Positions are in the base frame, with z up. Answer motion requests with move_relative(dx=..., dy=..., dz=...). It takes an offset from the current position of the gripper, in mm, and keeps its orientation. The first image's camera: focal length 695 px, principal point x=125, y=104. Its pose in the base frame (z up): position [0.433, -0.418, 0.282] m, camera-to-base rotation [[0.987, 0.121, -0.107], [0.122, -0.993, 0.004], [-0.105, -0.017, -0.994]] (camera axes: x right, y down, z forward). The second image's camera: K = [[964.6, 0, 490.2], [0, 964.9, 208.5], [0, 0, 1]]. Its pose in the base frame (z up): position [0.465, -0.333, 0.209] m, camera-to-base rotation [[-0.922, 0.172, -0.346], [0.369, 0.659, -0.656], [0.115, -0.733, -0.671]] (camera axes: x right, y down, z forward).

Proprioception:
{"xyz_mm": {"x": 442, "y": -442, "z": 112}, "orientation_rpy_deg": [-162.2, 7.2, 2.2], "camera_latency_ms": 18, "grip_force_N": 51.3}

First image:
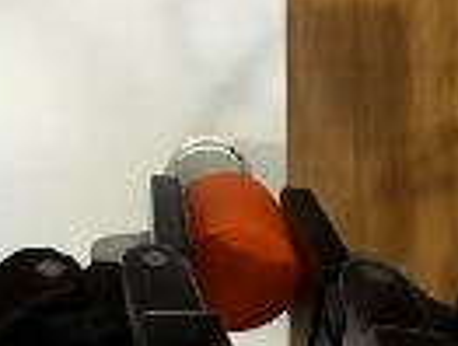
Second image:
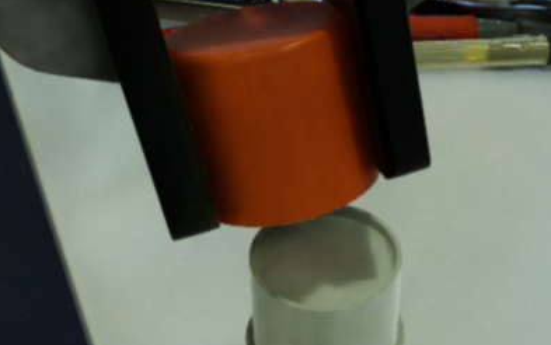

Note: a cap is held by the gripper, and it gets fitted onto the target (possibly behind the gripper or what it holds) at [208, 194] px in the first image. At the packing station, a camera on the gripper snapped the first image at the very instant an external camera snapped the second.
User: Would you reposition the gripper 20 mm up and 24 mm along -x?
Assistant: move_relative(dx=-24, dy=0, dz=20)
